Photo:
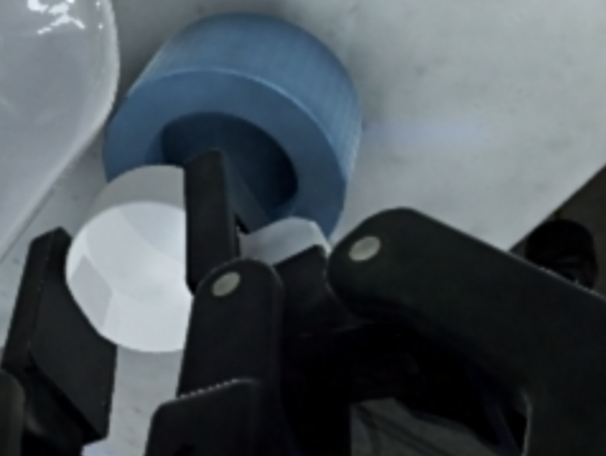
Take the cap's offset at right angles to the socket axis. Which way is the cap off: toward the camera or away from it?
Away from the camera, 10.9 mm.

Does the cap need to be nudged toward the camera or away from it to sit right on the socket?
Toward it

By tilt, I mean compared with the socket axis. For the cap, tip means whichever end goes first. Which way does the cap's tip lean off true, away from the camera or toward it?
Away

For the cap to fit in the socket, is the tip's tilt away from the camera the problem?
Yes

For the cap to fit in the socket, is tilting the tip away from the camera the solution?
No

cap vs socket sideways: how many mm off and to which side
4.9 mm, left

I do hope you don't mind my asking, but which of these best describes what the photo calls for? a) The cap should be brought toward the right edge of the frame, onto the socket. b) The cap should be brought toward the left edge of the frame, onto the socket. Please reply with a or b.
a

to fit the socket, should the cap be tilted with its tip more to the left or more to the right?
right
